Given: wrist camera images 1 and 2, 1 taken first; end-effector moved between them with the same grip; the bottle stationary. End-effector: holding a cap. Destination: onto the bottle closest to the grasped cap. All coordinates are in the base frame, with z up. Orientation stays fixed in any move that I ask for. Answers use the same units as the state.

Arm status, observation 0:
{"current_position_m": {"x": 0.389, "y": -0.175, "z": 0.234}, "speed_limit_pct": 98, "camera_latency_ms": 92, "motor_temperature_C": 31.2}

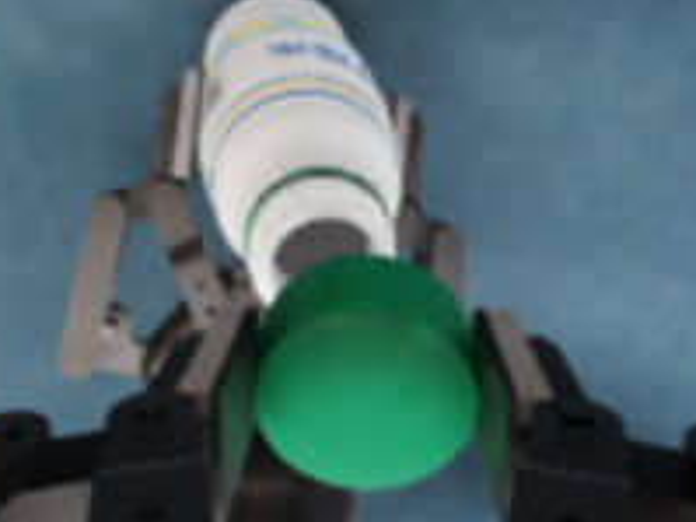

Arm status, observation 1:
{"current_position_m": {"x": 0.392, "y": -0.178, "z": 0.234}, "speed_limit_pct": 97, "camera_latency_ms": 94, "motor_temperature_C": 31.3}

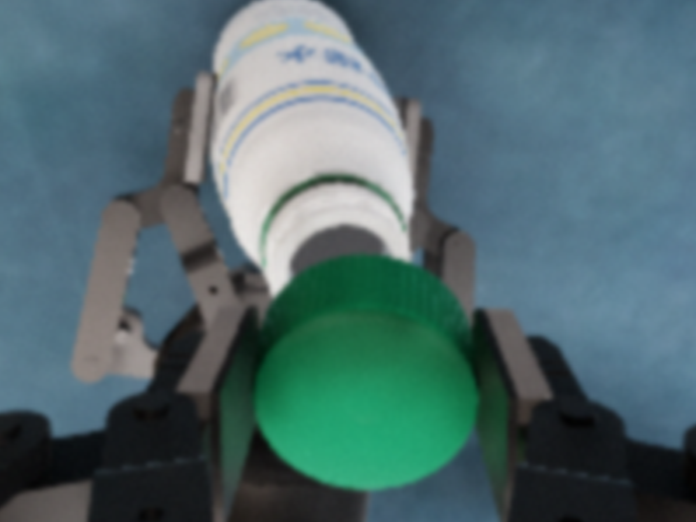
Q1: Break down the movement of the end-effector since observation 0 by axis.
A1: {"x": 0.003, "y": -0.003, "z": 0.000}
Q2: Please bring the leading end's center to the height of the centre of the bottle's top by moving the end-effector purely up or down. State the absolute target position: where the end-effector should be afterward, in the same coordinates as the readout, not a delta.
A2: {"x": 0.392, "y": -0.178, "z": 0.200}
